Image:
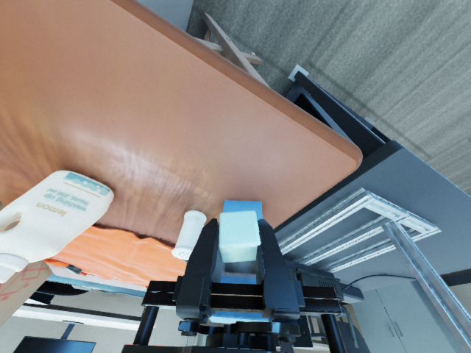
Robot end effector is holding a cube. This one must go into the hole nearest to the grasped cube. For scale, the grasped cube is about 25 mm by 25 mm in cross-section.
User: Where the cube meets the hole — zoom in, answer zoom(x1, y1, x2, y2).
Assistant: zoom(190, 200, 290, 300)
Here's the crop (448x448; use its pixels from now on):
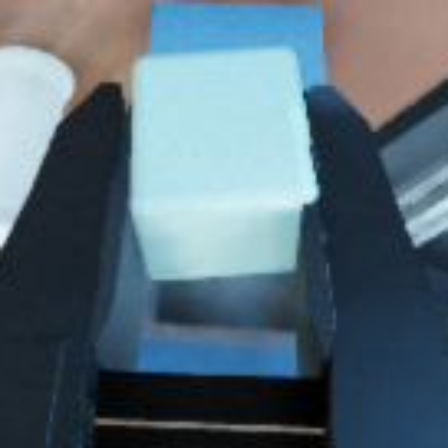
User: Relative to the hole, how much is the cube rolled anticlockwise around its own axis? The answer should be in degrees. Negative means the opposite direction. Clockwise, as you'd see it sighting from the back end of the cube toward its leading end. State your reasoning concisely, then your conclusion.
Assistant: Across its leading end, its midline runs from (148, 203) to (298, 193)
Matched to the hole, that would run from (148, 195) to (299, 202)
So it's rolled about 7° anticlockwise
=> 7
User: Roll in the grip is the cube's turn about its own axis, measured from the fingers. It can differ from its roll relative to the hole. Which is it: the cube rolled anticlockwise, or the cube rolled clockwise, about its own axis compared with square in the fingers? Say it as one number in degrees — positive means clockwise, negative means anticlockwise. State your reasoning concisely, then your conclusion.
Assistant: Across its leading end, its midline runs from (148, 203) to (298, 193)
Square in the fingers, that would run from (148, 196) to (299, 200)
So it's rolled about 5° anticlockwise
=> -5
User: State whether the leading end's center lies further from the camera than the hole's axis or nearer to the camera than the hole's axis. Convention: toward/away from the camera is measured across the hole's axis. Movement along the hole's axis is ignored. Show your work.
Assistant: Leading end at (223, 198), hole at (228, 246)
Gap along the axis ≈ 29.7 mm
Pushed straight in, it lands at (225, 271)
Its miss has a component of 24.5 px nearer to the camera
Scale that way ≈ 5.39 px/mm
Offset = 24.5 / 5.39 = 4.5 mm
=> nearer
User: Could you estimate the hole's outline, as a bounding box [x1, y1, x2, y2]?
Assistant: [146, 173, 304, 332]
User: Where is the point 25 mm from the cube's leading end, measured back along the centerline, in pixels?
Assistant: (219, 118)
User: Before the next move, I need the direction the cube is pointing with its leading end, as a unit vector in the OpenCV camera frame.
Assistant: [0.04, 0.73, 0.68]
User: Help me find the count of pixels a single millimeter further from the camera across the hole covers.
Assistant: 5.3
